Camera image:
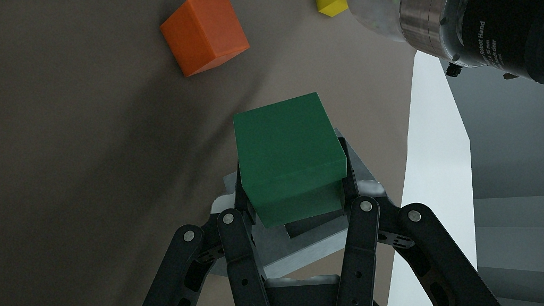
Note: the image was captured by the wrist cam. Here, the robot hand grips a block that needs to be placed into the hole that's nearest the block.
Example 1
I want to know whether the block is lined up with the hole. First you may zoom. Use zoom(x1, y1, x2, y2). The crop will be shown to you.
zoom(210, 116, 400, 306)
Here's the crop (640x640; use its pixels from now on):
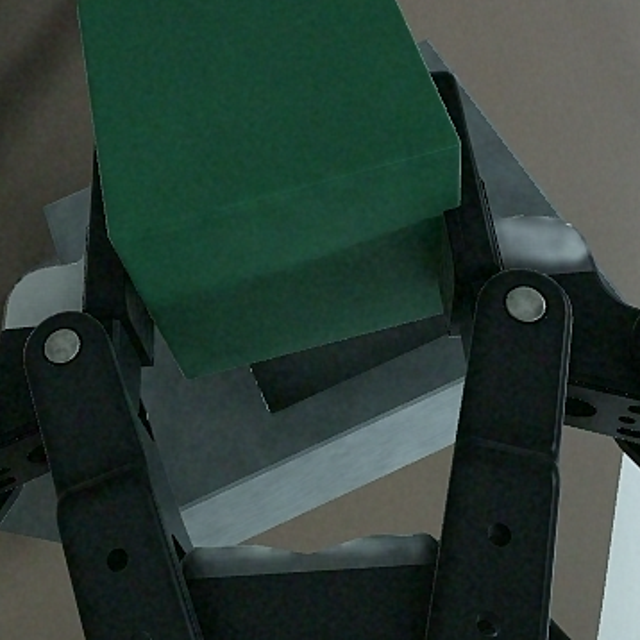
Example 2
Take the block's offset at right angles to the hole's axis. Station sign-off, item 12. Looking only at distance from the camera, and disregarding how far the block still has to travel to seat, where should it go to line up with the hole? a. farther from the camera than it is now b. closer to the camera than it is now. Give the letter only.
a
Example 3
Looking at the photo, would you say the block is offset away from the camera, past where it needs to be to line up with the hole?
No
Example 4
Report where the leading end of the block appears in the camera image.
(288, 230)
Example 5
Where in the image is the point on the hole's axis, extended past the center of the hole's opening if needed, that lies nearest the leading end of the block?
(317, 191)
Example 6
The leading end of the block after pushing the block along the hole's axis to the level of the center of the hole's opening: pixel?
(307, 295)
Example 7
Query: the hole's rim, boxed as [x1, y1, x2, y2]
[184, 128, 502, 415]
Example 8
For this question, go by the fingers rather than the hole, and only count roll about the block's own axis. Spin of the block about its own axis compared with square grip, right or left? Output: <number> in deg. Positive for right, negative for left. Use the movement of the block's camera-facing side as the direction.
+9
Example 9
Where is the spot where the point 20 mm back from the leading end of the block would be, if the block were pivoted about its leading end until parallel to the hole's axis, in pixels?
(271, 171)
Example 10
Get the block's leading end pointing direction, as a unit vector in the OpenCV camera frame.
[0.19, 0.60, 0.77]
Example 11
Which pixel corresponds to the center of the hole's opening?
(332, 259)
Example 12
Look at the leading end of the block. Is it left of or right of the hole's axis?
Left
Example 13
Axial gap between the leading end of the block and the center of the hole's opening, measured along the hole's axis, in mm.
27 mm
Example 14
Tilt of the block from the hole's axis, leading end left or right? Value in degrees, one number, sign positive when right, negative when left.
-1
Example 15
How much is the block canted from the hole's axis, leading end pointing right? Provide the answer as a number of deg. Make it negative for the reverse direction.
-1
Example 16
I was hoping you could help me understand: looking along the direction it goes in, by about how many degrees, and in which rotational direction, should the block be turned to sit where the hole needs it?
10° counterclockwise
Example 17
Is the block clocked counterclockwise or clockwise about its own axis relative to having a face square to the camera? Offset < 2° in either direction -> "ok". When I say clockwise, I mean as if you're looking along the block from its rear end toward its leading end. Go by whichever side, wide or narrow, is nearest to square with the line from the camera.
ok
